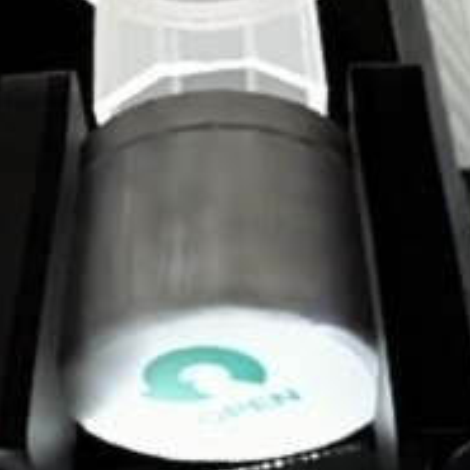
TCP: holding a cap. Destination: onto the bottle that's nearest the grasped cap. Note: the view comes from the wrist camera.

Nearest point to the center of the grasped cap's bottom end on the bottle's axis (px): (216, 168)
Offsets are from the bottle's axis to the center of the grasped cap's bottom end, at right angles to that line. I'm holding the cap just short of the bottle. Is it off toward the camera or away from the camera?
It's off away from the camera.
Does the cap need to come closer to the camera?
Yes.
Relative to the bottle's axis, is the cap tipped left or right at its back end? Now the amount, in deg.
3° left
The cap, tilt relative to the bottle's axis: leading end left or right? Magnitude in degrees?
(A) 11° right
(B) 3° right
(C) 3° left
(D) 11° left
B
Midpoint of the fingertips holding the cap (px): (216, 128)
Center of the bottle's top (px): (213, 120)
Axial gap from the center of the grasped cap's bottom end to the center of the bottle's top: 5.2 mm
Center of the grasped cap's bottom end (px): (220, 184)
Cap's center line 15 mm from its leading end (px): (220, 327)
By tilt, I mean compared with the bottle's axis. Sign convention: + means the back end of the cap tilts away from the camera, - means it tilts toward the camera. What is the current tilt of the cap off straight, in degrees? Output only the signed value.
-10
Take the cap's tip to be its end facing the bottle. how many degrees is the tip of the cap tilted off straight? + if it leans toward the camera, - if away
-10°
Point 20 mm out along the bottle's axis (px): (226, 321)
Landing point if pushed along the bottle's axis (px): (217, 137)
